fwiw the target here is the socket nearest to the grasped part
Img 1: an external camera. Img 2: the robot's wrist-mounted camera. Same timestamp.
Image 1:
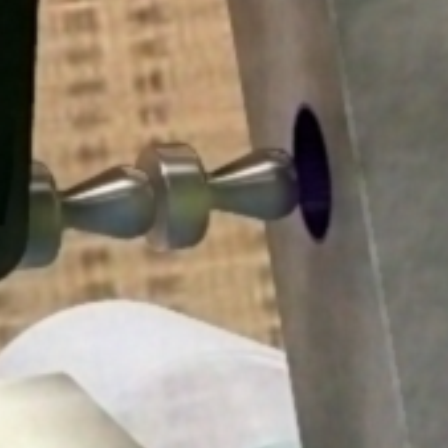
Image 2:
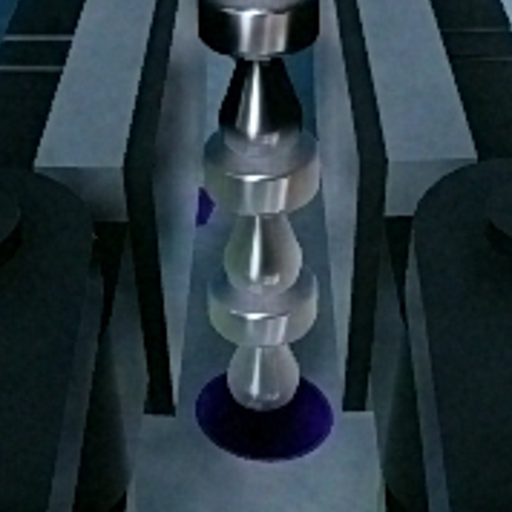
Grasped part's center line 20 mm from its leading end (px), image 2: [262, 245]
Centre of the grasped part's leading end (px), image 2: [263, 393]
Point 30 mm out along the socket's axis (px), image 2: [298, 182]
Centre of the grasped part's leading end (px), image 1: [291, 181]
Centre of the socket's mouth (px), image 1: [311, 173]

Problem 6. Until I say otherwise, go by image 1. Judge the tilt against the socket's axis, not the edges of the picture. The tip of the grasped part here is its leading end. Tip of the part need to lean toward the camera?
Yes
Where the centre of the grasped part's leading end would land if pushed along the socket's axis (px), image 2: [260, 408]

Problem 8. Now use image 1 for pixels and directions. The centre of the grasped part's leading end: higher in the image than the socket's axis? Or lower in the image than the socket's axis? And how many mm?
1 mm lower
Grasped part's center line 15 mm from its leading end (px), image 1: [155, 198]
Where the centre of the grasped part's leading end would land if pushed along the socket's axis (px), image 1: [312, 178]
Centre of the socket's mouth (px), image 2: [264, 412]
